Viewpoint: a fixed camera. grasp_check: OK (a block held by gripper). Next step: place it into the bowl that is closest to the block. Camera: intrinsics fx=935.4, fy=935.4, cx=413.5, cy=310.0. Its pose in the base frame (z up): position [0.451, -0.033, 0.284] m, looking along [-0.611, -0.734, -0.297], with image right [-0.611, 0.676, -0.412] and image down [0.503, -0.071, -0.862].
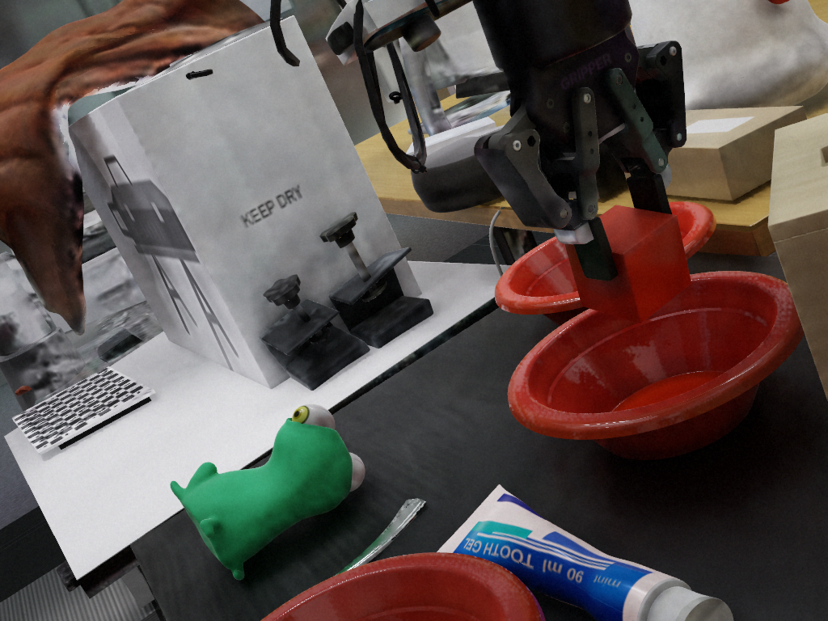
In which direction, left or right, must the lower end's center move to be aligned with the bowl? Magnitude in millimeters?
left, 4 mm
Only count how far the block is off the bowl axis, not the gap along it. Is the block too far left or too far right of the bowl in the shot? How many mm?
Right, 4 mm
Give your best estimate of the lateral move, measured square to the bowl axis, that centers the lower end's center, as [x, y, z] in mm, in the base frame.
[17.3, 8.3, 0.0]
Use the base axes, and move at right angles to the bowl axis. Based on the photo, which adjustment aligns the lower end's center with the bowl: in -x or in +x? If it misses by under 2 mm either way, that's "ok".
+x
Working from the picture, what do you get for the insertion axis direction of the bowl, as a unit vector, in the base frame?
[0.00, 0.00, -1.00]
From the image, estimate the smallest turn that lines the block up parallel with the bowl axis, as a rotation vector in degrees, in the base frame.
[11, -3, 0]
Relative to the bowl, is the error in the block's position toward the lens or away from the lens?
Away from the lens
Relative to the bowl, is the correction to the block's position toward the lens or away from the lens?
Toward the lens
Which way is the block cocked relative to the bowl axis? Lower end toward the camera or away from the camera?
away
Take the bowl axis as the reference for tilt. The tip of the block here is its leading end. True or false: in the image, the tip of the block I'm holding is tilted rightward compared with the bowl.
False
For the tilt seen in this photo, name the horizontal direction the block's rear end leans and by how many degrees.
Right, 6°
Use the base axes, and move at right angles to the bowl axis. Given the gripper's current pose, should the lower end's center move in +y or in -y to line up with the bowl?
+y
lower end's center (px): (635, 295)
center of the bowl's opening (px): (647, 341)
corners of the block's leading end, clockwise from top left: (581, 307), (631, 269), (692, 283), (640, 324)
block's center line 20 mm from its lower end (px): (628, 266)
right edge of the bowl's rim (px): (774, 295)
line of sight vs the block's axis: 59°
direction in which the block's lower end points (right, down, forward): [0.32, 0.83, 0.46]
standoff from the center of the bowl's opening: 22 mm
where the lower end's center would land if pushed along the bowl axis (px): (648, 327)
